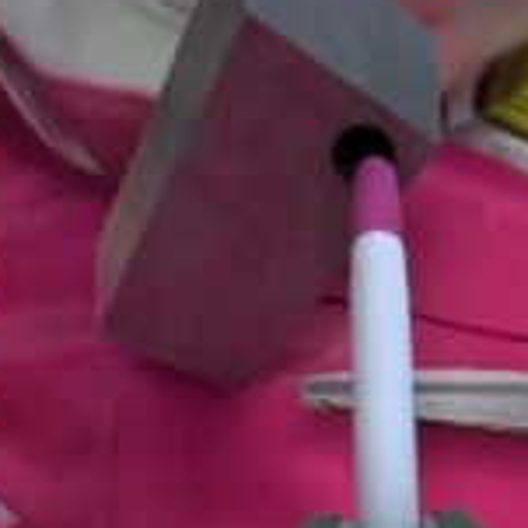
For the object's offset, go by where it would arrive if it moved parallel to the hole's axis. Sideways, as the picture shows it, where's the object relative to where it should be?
Too far right

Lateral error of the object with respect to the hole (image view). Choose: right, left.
Right
